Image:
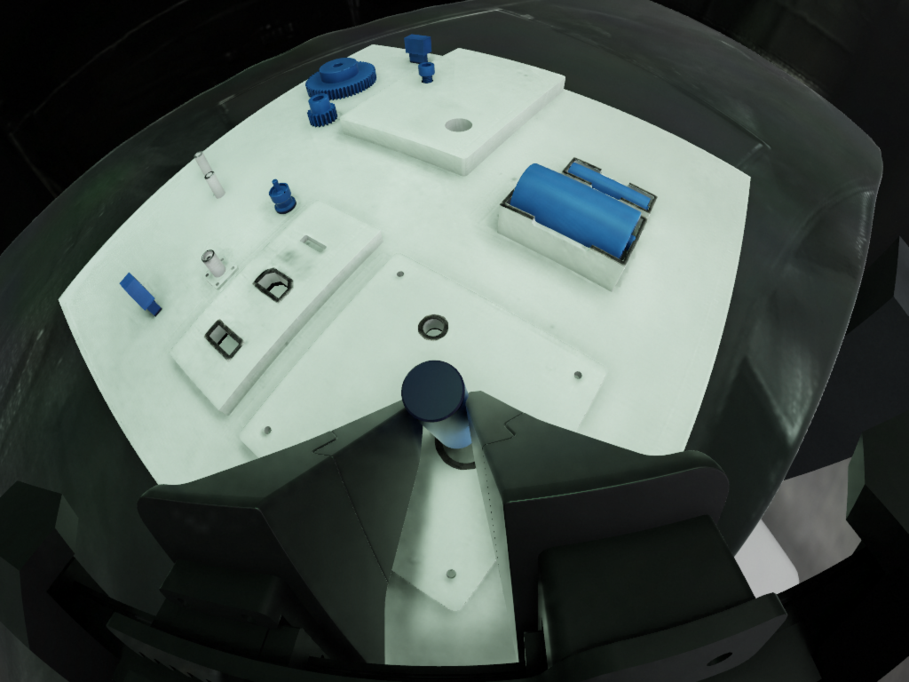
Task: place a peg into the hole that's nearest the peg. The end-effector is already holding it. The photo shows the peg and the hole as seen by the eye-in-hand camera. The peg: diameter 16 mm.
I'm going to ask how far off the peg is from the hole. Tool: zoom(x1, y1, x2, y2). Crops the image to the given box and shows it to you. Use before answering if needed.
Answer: zoom(390, 330, 540, 480)
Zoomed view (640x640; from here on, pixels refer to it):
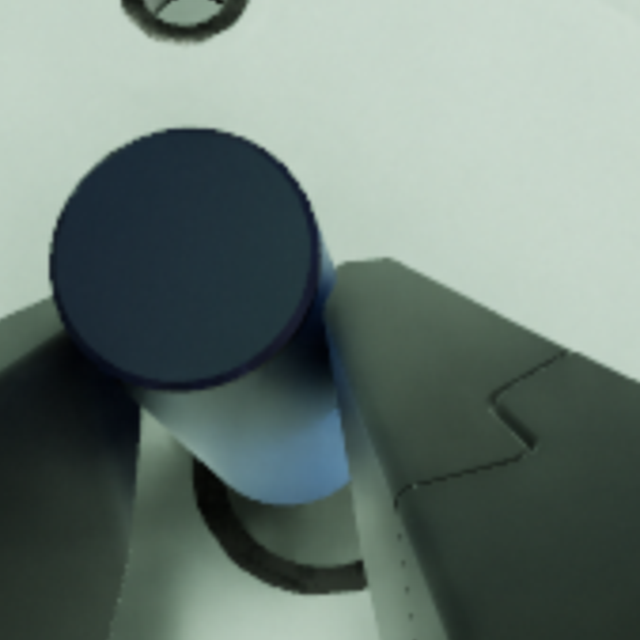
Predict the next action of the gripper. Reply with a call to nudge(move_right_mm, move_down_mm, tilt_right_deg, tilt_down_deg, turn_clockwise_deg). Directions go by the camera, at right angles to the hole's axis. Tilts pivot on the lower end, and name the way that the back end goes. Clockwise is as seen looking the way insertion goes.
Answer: nudge(3.0, 4.0, 6, -4, 0)
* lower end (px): (288, 412)
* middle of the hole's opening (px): (324, 469)
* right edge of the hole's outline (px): (424, 468)
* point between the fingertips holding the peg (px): (256, 319)
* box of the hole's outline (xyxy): [224, 375, 423, 566]
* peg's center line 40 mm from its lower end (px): (208, 295)
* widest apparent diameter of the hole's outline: 199 px
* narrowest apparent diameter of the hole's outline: 190 px
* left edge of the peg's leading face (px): (195, 415)
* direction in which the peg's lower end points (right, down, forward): [0.13, 0.39, 0.91]
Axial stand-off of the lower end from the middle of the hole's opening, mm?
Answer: Unclear from nearly end-on: probably 1 to 17 mm. A look from the side would help.
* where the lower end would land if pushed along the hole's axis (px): (289, 425)
